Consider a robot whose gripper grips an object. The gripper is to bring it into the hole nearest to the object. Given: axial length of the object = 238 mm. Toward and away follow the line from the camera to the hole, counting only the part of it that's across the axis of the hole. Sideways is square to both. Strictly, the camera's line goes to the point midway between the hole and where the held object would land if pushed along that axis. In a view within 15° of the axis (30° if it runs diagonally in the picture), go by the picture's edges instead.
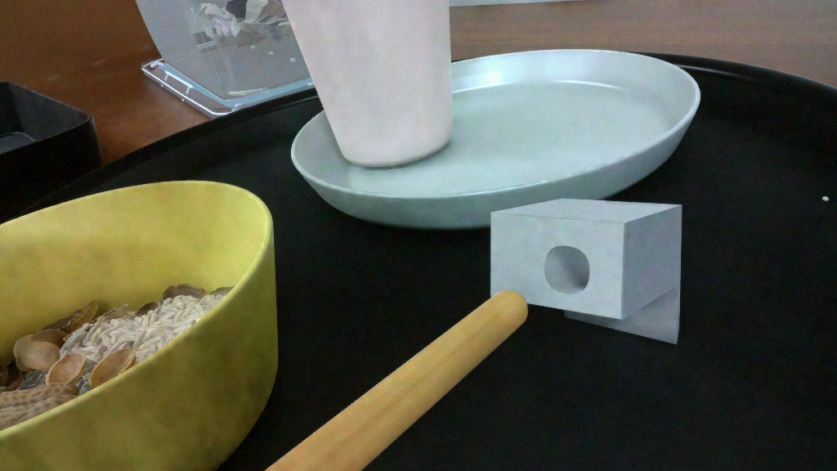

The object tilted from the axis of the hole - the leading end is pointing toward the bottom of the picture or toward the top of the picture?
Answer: Up

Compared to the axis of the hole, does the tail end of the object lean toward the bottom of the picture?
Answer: Yes

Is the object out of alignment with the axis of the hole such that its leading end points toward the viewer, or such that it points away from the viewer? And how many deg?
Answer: Toward, 5°

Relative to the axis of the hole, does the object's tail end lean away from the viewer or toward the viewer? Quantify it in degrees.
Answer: Away, 5°

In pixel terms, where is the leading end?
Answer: (514,304)

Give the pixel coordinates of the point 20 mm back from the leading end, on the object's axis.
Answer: (454,354)

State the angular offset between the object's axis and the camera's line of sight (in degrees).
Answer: 39°

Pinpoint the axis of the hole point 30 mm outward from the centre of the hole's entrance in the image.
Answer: (492,299)

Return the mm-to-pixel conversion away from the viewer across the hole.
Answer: 4.2

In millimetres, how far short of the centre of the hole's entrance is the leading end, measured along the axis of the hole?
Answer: 23 mm

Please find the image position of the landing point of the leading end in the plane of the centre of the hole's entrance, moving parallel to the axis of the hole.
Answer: (568,281)

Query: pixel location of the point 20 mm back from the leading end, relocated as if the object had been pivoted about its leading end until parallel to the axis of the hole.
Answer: (452,331)
